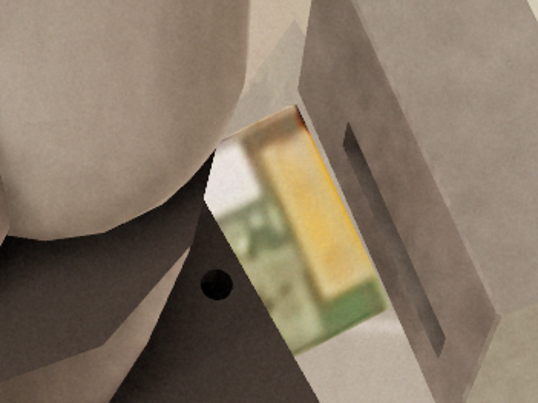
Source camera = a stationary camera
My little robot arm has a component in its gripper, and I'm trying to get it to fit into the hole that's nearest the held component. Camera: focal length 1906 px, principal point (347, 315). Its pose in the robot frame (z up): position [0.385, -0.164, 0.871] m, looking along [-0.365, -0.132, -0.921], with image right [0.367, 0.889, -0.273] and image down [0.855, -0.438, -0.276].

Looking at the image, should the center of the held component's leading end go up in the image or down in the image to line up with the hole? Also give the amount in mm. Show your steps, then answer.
Leading end at (342, 206), hole at (392, 238)
Gap along the axis ≈ 6.0 mm
Pushed straight in, it lands at (373, 197)
Its miss has a component of 45.1 px up in the image
Scale that way ≈ 5.49 px/mm
Offset = 45.1 / 5.49 = 8.2 mm
Answer: Down, 8.2 mm
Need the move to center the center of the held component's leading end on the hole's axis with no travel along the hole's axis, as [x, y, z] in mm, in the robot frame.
[9.2, 0.1, 0.2]
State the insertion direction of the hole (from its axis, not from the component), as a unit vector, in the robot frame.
[0.00, 0.92, -0.40]
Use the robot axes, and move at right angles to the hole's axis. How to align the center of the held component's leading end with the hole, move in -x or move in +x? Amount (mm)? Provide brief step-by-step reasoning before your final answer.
Move down in the image ≈ 8.2 mm, along [0.91, -0.17, -0.38]
Move away from the camera ≈ -4.1 mm, along [-0.42, -0.36, -0.83]
x: 8.2 × 0.91 + -4.1 × -0.42 = 9.2 mm
Answer: +x, 9.2 mm
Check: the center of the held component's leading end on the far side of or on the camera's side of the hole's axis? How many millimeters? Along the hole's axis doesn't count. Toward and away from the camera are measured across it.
Far side, 4.1 mm
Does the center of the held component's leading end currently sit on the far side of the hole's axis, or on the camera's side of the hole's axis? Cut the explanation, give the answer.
Far side
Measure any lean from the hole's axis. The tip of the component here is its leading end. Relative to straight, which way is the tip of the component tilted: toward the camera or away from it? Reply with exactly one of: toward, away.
away
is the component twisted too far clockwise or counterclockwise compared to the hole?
clockwise
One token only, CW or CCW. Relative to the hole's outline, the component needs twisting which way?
CCW
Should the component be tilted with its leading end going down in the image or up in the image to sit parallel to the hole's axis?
Down
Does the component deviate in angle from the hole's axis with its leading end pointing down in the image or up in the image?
Up
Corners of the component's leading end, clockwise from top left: (293, 103), (300, 102), (391, 307), (383, 306)
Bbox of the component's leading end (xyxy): [293, 102, 391, 307]
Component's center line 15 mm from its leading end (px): (272, 242)
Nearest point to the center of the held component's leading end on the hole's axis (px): (361, 247)
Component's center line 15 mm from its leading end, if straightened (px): (266, 229)
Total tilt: 10°
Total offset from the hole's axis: 9.2 mm
